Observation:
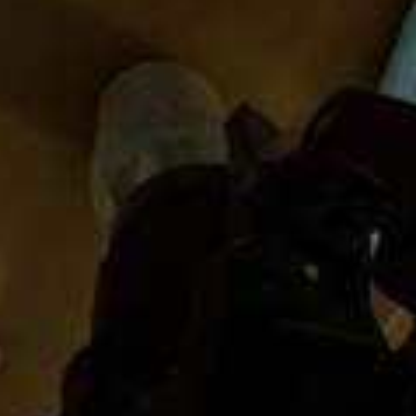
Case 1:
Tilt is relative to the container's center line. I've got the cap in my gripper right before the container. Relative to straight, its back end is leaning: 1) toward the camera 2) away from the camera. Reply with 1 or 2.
2
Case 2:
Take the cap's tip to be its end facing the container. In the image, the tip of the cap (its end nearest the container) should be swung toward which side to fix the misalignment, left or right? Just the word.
left
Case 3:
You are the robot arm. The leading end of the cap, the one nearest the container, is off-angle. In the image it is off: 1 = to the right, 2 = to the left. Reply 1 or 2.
1
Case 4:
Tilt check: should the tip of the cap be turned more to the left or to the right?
left
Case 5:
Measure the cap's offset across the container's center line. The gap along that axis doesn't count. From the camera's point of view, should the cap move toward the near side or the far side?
Toward the near side.
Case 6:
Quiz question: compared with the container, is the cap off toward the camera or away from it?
Away from it
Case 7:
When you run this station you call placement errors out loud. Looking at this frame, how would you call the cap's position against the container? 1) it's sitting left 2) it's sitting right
2
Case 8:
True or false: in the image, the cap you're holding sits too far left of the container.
False
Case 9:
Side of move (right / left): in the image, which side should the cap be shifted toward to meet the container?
Left
